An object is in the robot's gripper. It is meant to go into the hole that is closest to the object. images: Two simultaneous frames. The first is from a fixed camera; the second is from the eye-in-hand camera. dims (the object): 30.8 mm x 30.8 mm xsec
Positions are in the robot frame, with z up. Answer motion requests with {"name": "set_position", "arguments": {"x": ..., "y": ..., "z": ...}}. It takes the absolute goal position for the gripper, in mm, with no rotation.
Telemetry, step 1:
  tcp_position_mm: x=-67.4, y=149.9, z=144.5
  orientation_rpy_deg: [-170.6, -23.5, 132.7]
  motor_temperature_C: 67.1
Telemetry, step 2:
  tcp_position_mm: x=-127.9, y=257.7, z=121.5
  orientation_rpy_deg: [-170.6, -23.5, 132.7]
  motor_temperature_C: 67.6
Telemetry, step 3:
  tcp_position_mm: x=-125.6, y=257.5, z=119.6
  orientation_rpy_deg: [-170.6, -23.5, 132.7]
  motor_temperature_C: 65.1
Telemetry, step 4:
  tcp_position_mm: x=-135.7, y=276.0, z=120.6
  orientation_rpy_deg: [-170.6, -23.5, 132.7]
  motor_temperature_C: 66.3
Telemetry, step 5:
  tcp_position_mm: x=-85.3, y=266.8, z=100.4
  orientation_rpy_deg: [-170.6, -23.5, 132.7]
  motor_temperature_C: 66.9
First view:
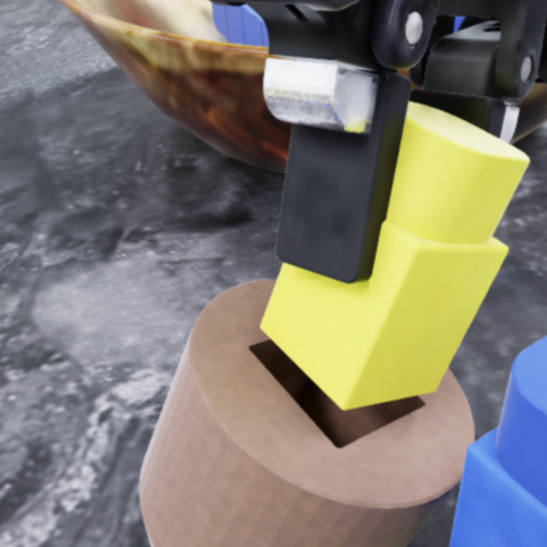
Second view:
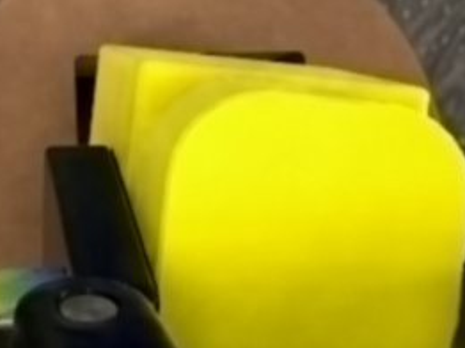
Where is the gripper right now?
x=-85.3, y=266.8, z=100.4
